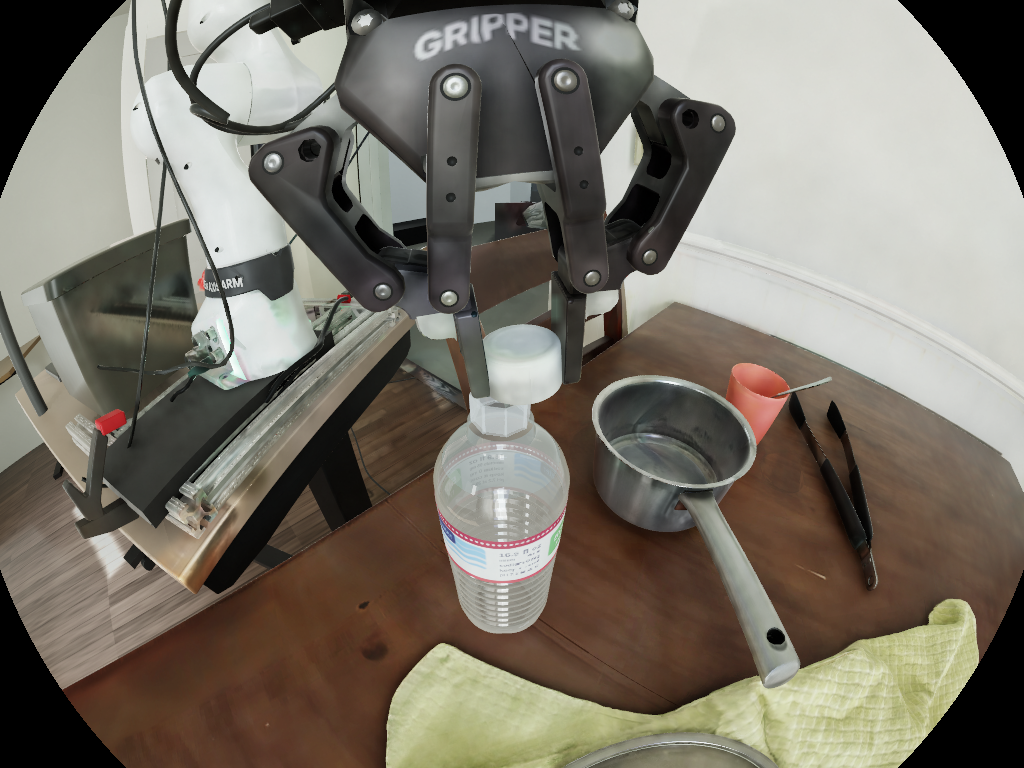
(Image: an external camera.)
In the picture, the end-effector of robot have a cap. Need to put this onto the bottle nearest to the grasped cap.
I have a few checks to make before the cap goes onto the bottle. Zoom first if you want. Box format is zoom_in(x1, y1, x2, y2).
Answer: zoom_in(430, 280, 630, 480)
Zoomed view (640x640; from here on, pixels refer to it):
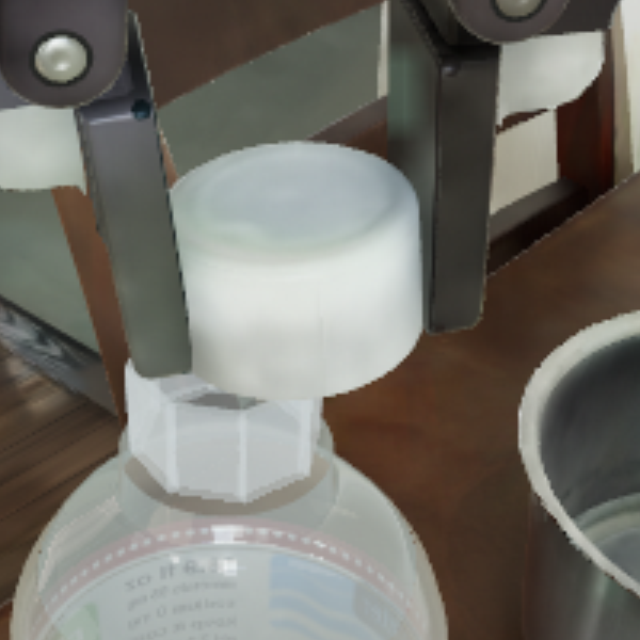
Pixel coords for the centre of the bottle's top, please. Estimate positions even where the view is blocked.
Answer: [226, 357]
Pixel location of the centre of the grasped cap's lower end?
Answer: [296, 321]
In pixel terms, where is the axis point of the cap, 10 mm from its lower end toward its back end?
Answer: [290, 249]
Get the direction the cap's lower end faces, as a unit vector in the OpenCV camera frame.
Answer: [0.08, 0.80, 0.59]
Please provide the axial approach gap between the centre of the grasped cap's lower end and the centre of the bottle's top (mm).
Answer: 6
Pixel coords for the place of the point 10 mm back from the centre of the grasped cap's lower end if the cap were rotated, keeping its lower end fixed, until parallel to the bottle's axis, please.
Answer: [298, 247]
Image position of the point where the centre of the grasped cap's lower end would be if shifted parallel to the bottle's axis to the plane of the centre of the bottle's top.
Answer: [294, 365]
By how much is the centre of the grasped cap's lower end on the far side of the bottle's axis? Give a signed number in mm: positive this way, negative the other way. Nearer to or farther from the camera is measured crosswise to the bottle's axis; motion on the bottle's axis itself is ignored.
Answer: -2
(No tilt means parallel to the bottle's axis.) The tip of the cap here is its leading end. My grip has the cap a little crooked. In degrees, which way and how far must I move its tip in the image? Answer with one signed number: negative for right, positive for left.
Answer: 5°
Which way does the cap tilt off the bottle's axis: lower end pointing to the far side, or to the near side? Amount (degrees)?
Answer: 3° to the far side
